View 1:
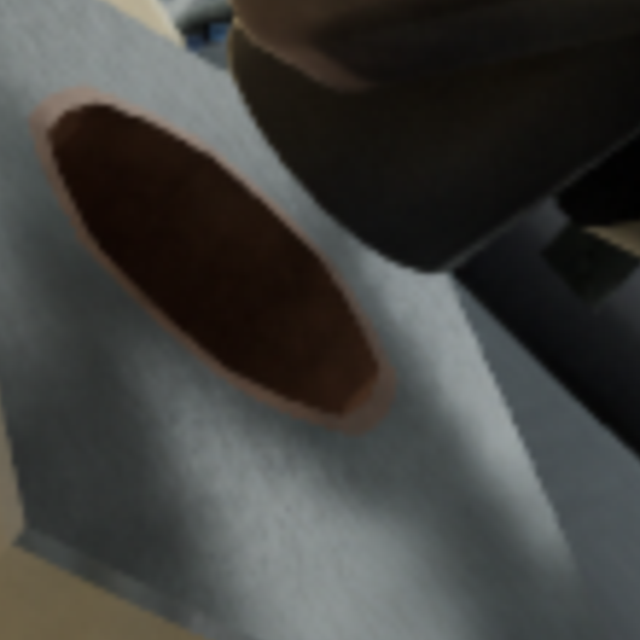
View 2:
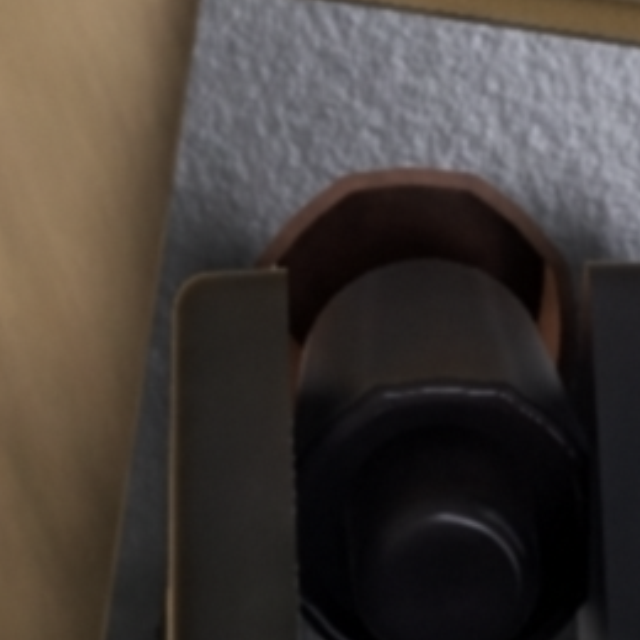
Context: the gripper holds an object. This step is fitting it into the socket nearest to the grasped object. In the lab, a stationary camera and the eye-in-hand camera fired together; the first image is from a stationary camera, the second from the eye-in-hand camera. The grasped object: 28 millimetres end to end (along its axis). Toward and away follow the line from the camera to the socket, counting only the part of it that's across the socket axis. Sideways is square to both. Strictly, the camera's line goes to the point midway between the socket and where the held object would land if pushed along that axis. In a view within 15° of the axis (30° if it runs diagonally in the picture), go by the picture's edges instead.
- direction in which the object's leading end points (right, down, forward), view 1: [-0.68, 0.64, 0.36]
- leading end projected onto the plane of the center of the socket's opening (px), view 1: (230,264)
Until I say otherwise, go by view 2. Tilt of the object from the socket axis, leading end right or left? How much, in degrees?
left, 2 degrees
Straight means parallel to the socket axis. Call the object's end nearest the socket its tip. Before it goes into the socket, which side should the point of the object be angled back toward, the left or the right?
It should be angled back toward the right.
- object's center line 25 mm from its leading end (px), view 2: (444,558)
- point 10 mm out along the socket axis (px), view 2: (411,374)
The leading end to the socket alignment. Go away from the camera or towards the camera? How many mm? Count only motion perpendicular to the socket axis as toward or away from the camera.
towards, 0.5 mm
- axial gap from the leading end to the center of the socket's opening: 8.4 mm
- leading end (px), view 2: (423,373)
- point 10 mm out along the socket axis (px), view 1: (349,108)
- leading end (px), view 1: (342,143)
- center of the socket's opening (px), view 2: (411,331)
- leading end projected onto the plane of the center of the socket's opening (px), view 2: (422,337)
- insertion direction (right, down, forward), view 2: [-0.02, -0.08, 1.00]
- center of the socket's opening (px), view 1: (216,253)
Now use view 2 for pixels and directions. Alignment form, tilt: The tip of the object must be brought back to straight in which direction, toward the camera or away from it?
The tip must be brought back 7° away from the camera.
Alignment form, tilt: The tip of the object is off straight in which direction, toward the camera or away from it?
The tip is off straight by 7° toward the camera.
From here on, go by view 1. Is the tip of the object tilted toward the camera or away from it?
away
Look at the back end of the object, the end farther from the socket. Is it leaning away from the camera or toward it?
Toward it
